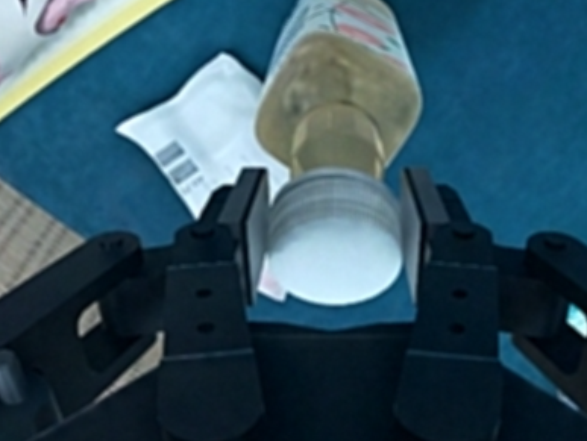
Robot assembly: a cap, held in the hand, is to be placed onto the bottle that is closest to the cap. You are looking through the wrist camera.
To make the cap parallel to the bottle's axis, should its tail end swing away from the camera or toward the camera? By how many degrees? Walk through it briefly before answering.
Leading end at (334, 217)
10 mm back along its center line: (334, 242)
If it were straight, that would be at (334, 237)
The difference has a component of 4.8 px away from the camera
At about 2.89 px/mm, that's 4.8 / 2.89 = 1.7 mm
Its tail end leans asin(1.7 / 10) = 10° that way, so its leading end points toward the camera
Answer: toward, 10°

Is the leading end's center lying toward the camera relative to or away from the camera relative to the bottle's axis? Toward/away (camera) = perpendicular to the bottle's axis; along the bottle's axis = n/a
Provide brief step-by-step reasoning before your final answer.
Leading end at (334, 217), bottle at (336, 172)
Gap along the axis ≈ 28.8 mm
Pushed straight on, it lands at (335, 168)
Its miss has a component of 3.9 px toward the camera
Scale that way ≈ 2.6 px/mm
Offset = 3.9 / 2.6 = 1.5 mm
Answer: toward

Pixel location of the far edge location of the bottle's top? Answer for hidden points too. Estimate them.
(336, 211)
